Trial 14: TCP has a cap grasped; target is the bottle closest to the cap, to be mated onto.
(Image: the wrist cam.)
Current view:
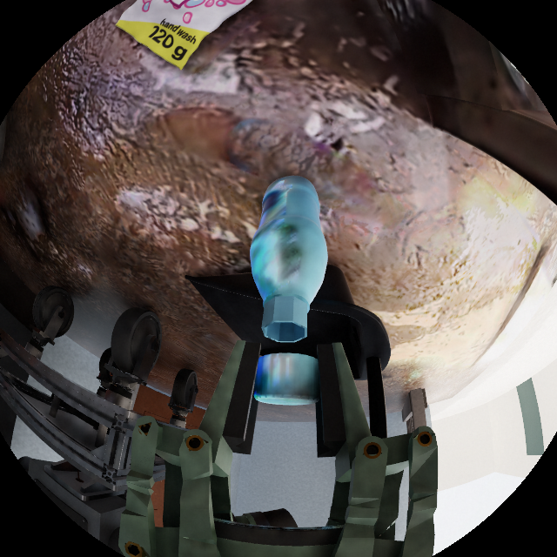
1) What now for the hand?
Swing the cap's tail end 4° toward the viewer, pivoting on its leading end. Shift the cap 2.8 mm to the left and 3.4 mm away from the viewer. Then slide it straight on.

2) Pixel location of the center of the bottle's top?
[284, 332]

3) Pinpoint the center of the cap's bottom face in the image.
[288, 363]

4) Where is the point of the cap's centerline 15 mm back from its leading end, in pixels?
[287, 392]

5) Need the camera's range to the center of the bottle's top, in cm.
12.3 cm

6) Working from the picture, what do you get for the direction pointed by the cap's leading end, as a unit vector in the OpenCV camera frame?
[0.05, -0.77, 0.63]

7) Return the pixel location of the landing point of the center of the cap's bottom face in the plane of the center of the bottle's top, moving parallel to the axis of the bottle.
[290, 329]

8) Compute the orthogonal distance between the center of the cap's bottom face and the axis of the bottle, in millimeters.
4.4 mm
